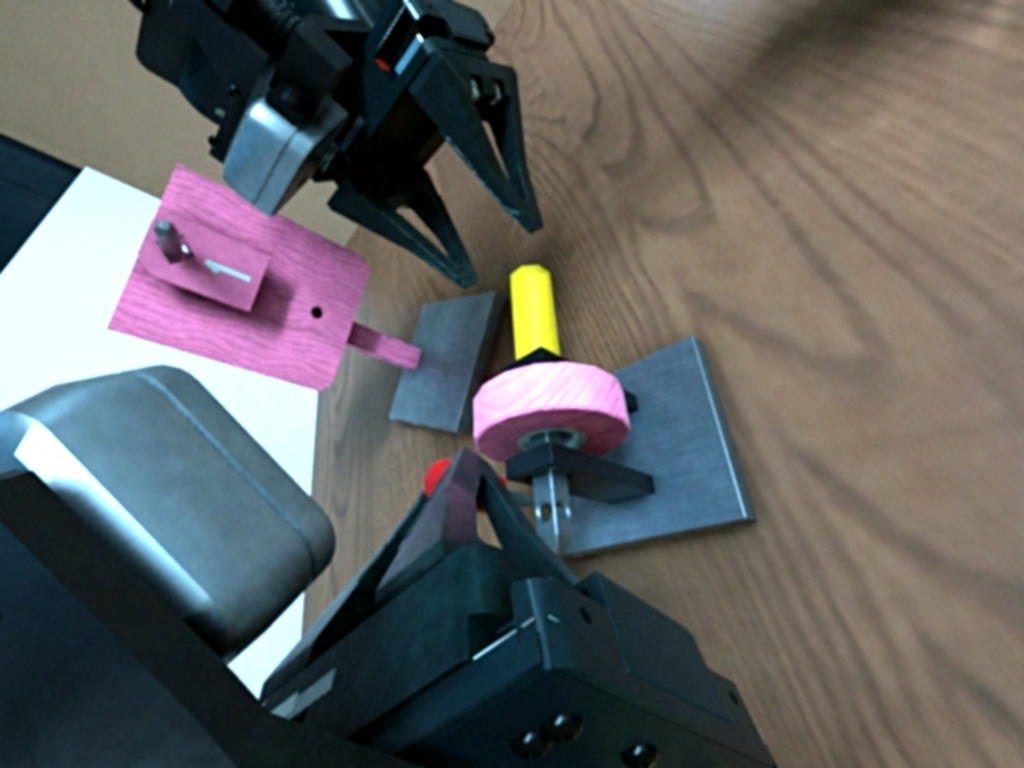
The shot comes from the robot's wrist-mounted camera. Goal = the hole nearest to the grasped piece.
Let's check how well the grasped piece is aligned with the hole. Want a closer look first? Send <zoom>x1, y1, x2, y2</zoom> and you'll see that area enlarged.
<zoom>480, 440, 580, 540</zoom>
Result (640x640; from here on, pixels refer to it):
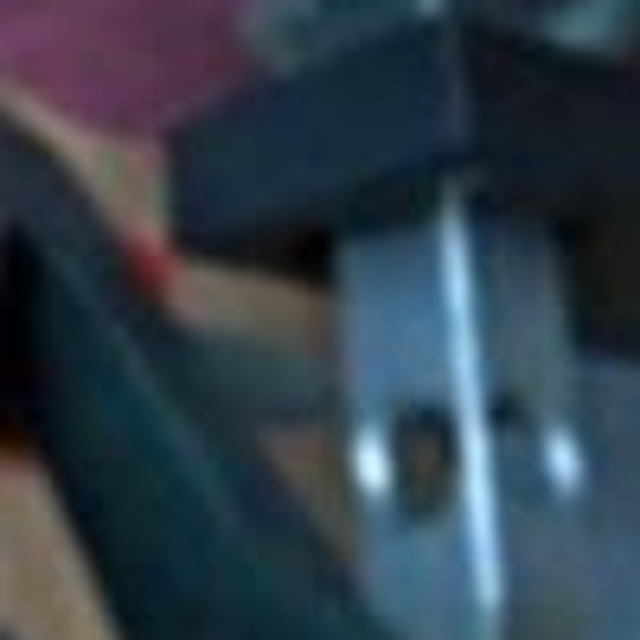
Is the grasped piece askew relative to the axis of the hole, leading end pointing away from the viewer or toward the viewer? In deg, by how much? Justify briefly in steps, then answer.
Leading end at (332, 400)
10 mm back along its center line: (246, 380)
If it were straight, that would be at (226, 378)
The difference has a component of 18.6 px toward the viewer
At about 10.58 px/mm, that's 18.6 / 10.58 = 1.8 mm
Its back end leans asin(1.8 / 10) = 10° that way, so its leading end points away from the viewer
Answer: 10° away
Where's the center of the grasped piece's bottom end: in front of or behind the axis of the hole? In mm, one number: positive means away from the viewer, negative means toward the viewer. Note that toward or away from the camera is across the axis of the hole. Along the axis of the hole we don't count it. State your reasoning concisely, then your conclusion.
Leading end at (332, 400), hole at (412, 458)
Gap along the axis ≈ 2.3 mm
Pushed straight in, it lands at (355, 404)
Its miss has a component of 65.1 px away from the viewer
Scale that way ≈ 10.86 px/mm
Offset = 65.1 / 10.86 = 6.0 mm
Answer: +6.0
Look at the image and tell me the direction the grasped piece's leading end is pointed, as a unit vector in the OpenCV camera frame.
[0.59, 0.32, 0.74]
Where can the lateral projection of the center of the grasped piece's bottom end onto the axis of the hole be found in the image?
(389, 454)
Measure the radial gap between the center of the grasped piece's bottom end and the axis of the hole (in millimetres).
6.6
